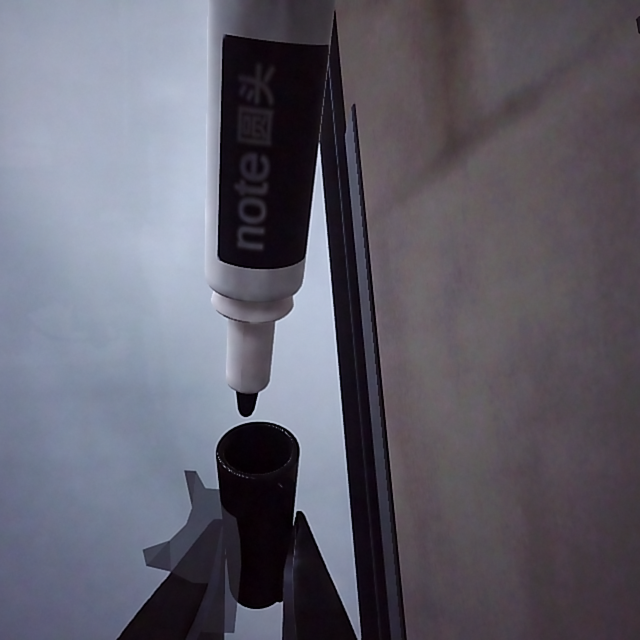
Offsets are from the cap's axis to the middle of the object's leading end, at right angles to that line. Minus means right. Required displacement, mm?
-2 mm
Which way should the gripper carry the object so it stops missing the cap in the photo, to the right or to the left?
It should carry it to the right.
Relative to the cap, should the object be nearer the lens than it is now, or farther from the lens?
Nearer
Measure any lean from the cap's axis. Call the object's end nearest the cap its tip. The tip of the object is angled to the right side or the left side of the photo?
It is angled to the left side.
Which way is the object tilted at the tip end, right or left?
Left
